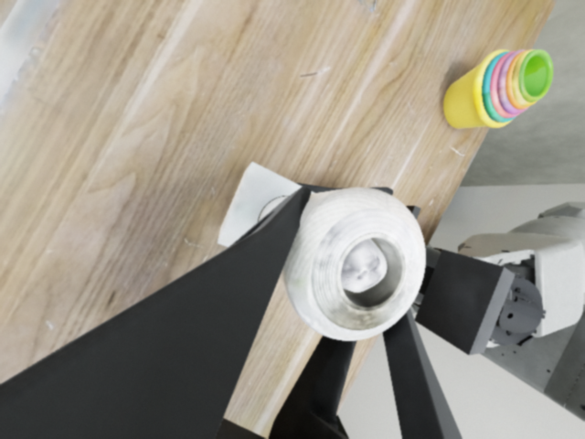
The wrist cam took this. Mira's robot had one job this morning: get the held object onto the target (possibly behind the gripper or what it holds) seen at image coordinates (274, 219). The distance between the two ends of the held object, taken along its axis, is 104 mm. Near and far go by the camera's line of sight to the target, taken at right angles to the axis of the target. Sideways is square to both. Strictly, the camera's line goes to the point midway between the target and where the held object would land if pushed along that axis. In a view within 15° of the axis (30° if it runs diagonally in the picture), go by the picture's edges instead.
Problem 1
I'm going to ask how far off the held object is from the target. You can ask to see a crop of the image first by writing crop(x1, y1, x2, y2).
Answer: crop(150, 110, 430, 390)
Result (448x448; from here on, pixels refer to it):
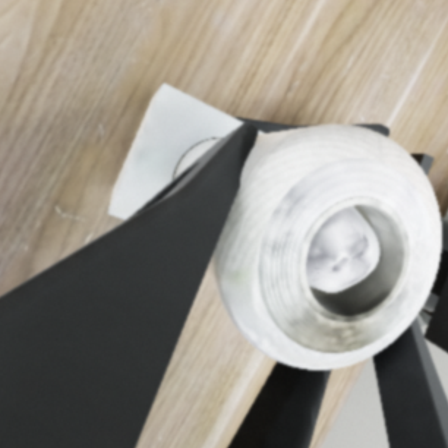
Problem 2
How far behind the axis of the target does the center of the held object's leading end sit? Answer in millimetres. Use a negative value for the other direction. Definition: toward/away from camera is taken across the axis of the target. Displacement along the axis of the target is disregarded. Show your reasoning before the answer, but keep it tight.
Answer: Leading end at (220, 186), target at (199, 174)
Gap along the axis ≈ 2.7 mm
Pushed straight on, it lands at (218, 185)
Its miss has a component of 21.7 px away from the viewer
Scale that way ≈ 1.93 px/mm
Offset = 21.7 / 1.93 = 11.2 mm
Final answer: +11.2
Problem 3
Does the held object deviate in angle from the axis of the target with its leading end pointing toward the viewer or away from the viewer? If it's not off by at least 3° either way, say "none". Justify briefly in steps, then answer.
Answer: Leading end at (220, 186)
50 mm back along its center line: (254, 204)
If it were straight, that would be at (261, 209)
The difference has a component of 8.1 px toward the viewer
At about 2.62 px/mm, that's 8.1 / 2.62 = 3.1 mm
Its back end leans asin(3.1 / 50) = 4° that way, so its leading end points away from the viewer
Final answer: Away
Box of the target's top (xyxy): [106, 81, 280, 255]
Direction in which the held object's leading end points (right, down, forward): [-0.26, -0.10, 0.96]
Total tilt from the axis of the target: 4°
